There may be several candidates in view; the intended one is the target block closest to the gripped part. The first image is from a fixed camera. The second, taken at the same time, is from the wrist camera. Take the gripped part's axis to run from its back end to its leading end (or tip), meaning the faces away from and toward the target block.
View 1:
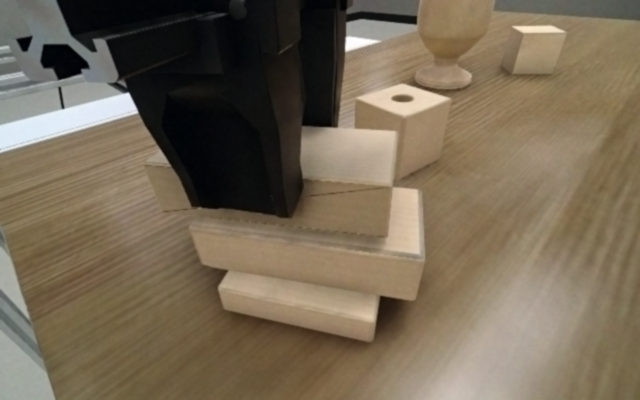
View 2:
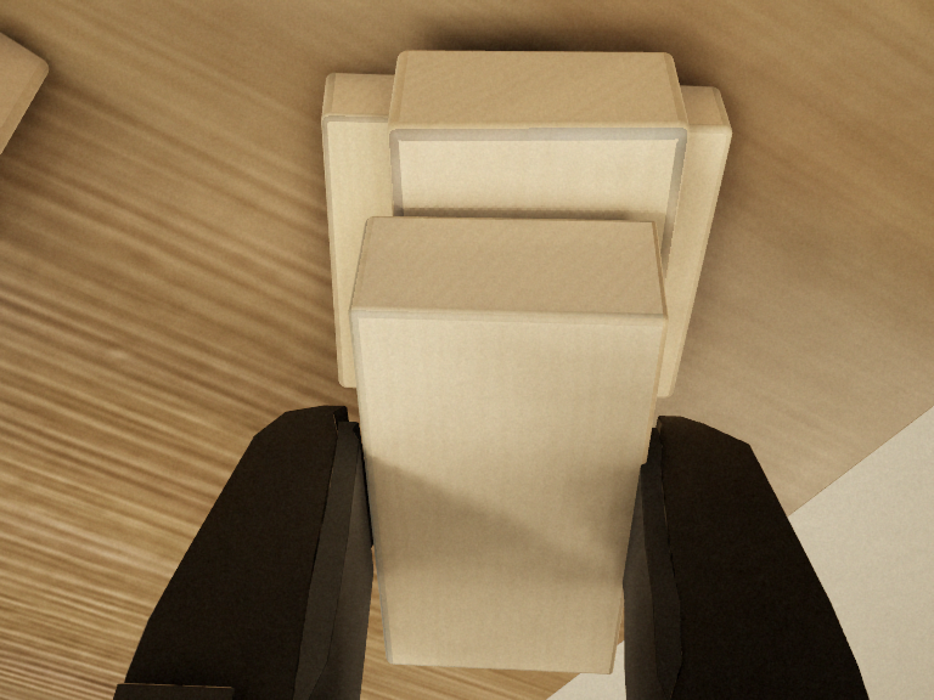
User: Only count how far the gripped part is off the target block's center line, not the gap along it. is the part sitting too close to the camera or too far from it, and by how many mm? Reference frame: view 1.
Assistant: too far from the camera, 5.4 mm
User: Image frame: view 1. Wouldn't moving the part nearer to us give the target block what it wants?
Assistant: Yes
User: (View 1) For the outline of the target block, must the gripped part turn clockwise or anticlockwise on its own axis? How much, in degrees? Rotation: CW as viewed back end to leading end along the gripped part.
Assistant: 0°
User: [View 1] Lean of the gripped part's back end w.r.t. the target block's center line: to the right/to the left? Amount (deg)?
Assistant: 0°
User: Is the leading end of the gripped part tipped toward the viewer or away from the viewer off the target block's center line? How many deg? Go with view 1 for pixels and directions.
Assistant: Toward, 1°
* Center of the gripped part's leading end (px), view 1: (283, 193)
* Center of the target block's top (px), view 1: (311, 206)
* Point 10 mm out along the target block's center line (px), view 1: (309, 175)
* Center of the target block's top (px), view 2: (529, 359)
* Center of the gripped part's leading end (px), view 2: (505, 420)
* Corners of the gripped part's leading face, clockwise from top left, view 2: (364, 211), (656, 216), (607, 572), (396, 567)
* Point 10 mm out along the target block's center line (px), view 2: (531, 423)
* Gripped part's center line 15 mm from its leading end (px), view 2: (503, 522)
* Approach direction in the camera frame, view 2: [0.02, -0.68, 0.73]
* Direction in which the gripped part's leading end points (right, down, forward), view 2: [0.04, -0.69, 0.72]
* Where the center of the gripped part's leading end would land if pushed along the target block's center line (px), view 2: (505, 412)
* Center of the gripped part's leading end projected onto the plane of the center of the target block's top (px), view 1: (284, 197)
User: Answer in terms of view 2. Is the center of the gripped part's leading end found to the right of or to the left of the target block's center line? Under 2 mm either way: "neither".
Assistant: Left
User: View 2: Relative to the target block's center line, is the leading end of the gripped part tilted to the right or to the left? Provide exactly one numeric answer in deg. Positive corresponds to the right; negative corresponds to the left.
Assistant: 1
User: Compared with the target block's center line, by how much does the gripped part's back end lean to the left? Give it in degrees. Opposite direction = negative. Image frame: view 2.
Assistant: 1
